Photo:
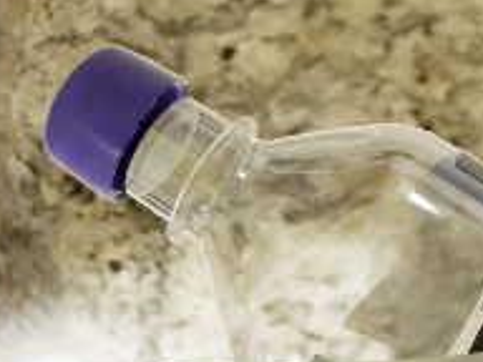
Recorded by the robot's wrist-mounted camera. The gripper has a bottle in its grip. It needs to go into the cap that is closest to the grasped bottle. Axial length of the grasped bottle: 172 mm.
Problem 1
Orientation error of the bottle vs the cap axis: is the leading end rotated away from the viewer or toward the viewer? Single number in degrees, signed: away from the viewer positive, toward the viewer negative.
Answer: 7

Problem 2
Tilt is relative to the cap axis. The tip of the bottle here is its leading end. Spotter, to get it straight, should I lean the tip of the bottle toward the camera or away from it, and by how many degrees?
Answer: Toward the camera, 7°

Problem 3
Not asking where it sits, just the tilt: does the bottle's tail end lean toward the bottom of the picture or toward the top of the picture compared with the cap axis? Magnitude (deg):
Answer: 2 degrees down

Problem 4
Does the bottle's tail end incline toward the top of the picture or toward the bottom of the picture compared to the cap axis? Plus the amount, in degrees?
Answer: 2 degrees down

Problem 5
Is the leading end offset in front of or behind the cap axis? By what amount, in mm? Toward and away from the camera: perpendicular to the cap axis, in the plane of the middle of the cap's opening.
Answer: Can't tell exactly from this view: probably between 6.0 mm in front and 4.0 mm behind. I'd look again from closer, or from another side.
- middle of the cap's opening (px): [149, 141]
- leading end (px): [161, 147]
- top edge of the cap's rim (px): [184, 85]
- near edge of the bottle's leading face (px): [144, 136]
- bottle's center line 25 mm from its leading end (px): [255, 207]
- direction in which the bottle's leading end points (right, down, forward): [-0.82, -0.48, 0.32]
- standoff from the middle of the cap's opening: 2.4 mm
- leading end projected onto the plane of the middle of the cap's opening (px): [152, 141]
